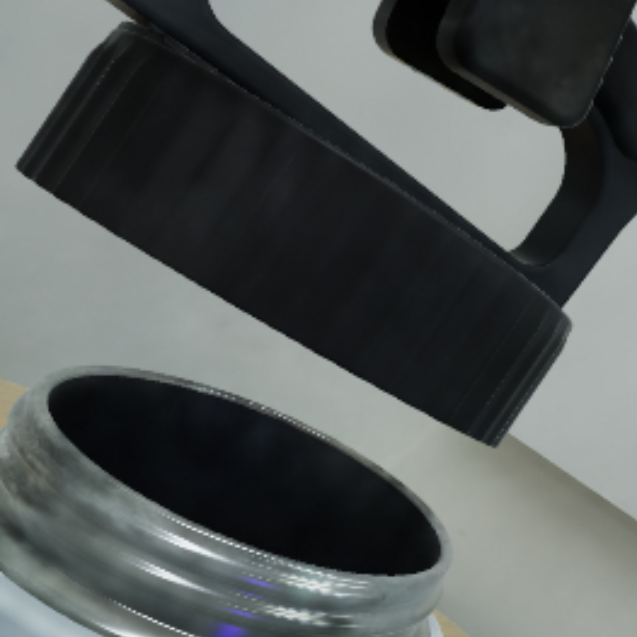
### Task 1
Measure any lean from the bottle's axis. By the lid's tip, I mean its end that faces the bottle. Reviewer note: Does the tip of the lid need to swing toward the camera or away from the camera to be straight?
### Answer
The tip needs to swing 10° away from the camera.
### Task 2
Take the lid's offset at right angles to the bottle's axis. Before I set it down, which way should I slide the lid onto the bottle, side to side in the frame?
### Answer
Right
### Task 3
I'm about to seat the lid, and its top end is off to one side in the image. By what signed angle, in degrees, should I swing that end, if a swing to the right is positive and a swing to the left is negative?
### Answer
-5°
